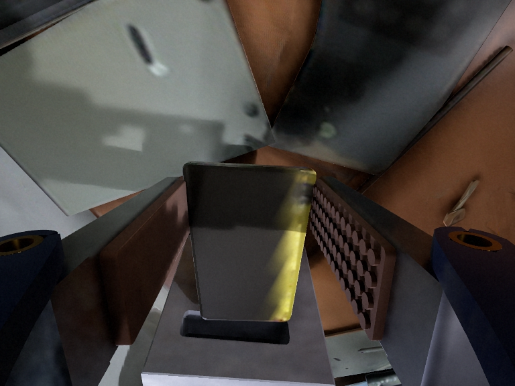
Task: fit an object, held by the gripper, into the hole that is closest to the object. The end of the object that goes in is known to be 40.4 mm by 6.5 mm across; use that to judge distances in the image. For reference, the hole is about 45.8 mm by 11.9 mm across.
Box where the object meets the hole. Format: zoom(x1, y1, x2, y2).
zoom(120, 110, 370, 360)
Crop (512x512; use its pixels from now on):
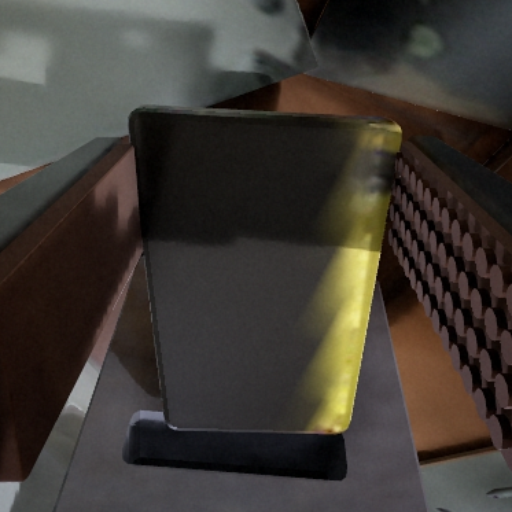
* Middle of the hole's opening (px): [237, 444]
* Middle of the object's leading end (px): [257, 425]
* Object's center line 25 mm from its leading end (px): [261, 320]
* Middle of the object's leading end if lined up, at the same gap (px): [238, 435]
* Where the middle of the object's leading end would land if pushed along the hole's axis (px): [256, 434]
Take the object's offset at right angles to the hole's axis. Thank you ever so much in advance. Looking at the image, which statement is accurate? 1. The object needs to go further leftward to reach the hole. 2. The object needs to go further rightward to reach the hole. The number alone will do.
1
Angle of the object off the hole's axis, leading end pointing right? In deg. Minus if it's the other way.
+7
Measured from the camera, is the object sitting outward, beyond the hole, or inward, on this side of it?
Outward
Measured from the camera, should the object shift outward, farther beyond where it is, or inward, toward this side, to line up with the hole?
Inward
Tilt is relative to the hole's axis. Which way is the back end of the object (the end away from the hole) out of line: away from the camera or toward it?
Away from the camera
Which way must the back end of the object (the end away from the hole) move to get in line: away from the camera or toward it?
Toward it
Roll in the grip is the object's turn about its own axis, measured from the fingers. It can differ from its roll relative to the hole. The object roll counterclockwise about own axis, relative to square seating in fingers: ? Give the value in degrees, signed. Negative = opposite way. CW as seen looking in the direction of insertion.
0
